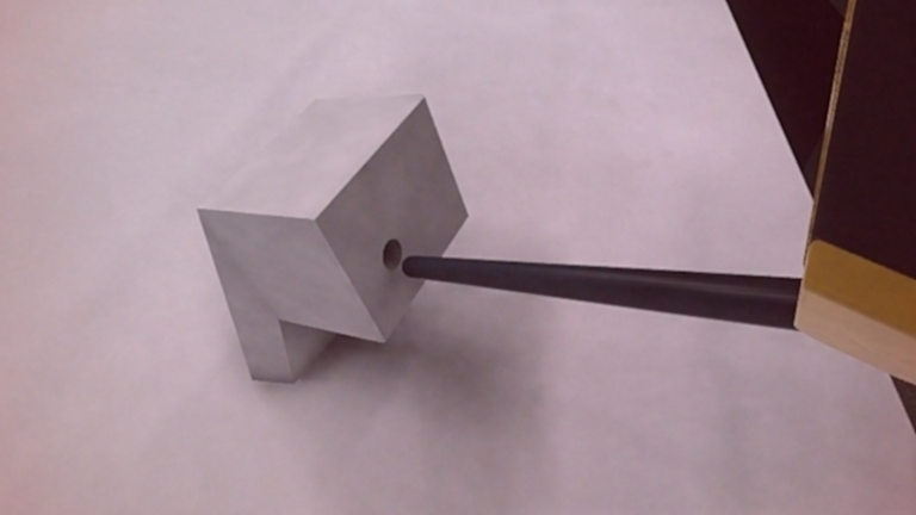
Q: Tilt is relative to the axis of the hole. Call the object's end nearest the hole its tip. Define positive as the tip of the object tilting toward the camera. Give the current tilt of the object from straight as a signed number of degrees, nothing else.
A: -2

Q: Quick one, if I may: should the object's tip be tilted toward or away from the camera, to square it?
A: Toward

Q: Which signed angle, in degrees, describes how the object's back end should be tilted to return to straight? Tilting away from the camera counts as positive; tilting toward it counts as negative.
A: +2°

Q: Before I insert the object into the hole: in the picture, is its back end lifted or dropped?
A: Lifted

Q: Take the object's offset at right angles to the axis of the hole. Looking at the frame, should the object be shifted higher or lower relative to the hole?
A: Higher

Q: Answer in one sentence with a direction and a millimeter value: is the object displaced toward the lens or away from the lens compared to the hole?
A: It is displaced 1.5 mm away from the lens.

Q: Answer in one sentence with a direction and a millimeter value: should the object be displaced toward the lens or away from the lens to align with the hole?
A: It should be displaced 1.5 mm toward the lens.
